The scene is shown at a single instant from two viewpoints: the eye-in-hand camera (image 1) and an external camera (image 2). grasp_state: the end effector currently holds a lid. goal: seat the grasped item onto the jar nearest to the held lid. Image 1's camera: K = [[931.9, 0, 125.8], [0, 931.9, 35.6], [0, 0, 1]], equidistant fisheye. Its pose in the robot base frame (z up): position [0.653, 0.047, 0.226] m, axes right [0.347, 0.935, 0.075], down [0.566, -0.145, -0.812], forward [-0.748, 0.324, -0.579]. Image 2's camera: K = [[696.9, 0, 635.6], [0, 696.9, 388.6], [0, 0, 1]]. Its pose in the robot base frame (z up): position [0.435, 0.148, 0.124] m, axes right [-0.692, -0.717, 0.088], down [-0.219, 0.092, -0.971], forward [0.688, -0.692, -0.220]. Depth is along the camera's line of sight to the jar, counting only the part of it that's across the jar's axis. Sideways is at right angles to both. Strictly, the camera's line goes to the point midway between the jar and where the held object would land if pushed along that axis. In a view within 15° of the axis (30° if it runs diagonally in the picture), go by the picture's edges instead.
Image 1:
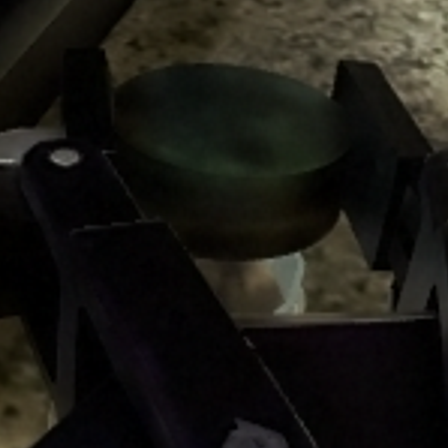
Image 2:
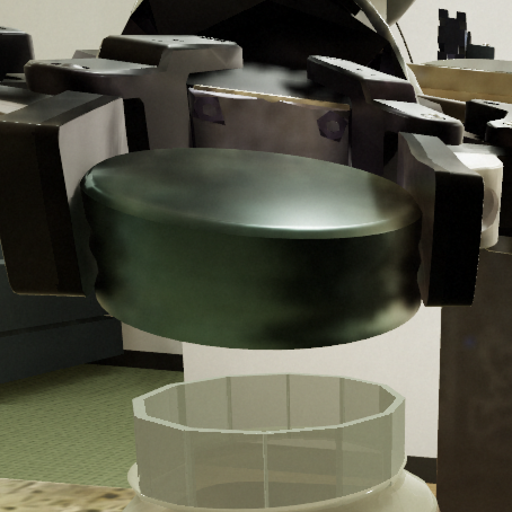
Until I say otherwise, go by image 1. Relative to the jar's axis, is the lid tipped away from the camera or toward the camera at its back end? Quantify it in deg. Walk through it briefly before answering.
Lower end at (218,191)
10 mm back along its center line: (225,141)
If it were straight, that would be at (227,150)
The difference has a component of 9.7 px away from the camera
At about 3.81 px/mm, that's 9.7 / 3.81 = 2.5 mm
Its back end leans asin(2.5 / 10) = 14° that way, so its lower end points toward the camera
So: Away, 14°
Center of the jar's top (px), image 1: (204,257)
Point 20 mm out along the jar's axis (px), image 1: (219,183)
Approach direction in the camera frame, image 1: [-0.08, 0.81, 0.58]
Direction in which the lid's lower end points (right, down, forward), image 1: [-0.07, 0.94, 0.35]
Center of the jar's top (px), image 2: (278,398)
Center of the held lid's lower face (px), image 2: (274,288)
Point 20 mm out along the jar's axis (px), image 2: (275,274)
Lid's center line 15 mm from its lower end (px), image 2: (270,192)
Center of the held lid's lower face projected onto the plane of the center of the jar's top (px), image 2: (276,399)
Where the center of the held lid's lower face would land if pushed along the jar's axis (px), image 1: (205,256)
